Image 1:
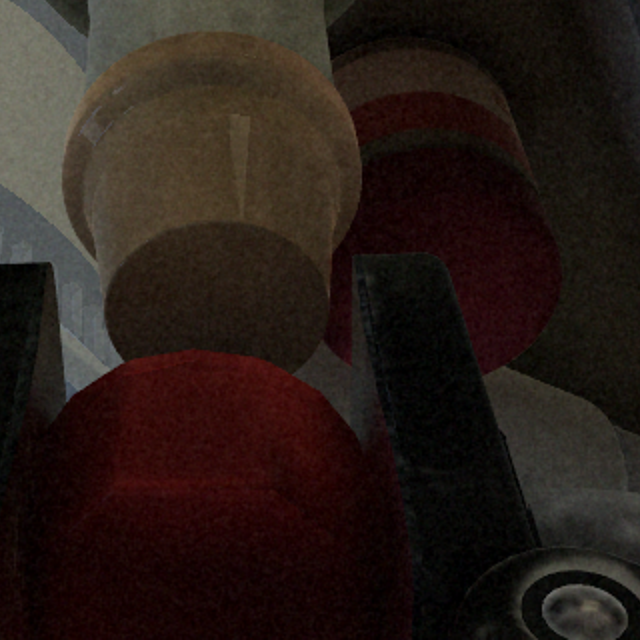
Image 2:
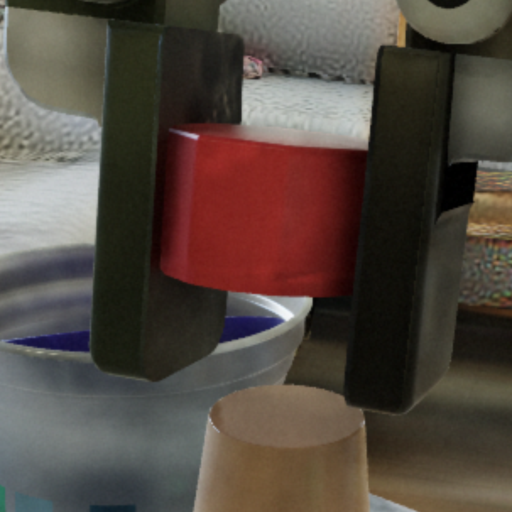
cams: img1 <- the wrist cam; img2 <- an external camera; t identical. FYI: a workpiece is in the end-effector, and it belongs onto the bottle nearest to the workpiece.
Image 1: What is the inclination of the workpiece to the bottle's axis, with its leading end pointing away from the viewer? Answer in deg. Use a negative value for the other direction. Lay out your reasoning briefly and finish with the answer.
Leading end at (200,496)
10 mm back along its center line: (200,589)
If it were straight, that would be at (202,605)
The difference has a component of 15.0 px toward the viewer
At about 10.87 px/mm, that's 15.0 / 10.87 = 1.4 mm
Its back end leans asin(1.4 / 10) = 8° that way, so its leading end points away from the viewer
Final answer: 8

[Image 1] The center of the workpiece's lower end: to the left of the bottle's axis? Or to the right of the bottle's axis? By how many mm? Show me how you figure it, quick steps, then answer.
Leading end at (200,496), bottle at (216,313)
Gap along the axis ≈ 17.3 mm
Pushed straight on, it lands at (196,340)
Its miss has a component of 21.1 px to the left
Scale that way ≈ 12.75 px/mm
Offset = 21.1 / 12.75 = 1.7 mm
Final answer: left, 1.7 mm

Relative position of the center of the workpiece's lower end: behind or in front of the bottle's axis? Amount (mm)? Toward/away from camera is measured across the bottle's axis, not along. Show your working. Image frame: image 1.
Image 1: leading end at (200,496), bottle at (216,313)
Image 2: leading end at (272,274), bottle at (287,414)
Let g be the gap along the axis, d the offset away from image 1's camera, and s the offset to the right in image 1
s ≈ -1.7 mm
In image 1 it looks 12.6 mm out along the axis: 0.61 g + 0.79 d + 0.01 s = 12.6
In image 2 it looks 15.0 mm out along the axis: 0.91 g - 0.39 d - 0.14 s = 15.0
Solving: g = 17.3 mm, d = 2.6 mm
Final answer: behind, 2.6 mm
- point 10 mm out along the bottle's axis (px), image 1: (220,398)
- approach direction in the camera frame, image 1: [-0.01, -0.54, 0.84]
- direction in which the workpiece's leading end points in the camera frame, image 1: [0.00, -0.41, 0.91]
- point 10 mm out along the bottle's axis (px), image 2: (292,332)
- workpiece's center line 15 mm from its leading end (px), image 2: (284,136)
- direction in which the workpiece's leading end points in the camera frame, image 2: [-0.12, 0.98, 0.17]
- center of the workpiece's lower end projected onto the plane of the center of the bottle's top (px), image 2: (265,420)

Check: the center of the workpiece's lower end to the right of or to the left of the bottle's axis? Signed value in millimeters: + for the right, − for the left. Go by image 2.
-2.4

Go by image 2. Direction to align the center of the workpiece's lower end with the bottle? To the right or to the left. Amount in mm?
right, 2.4 mm
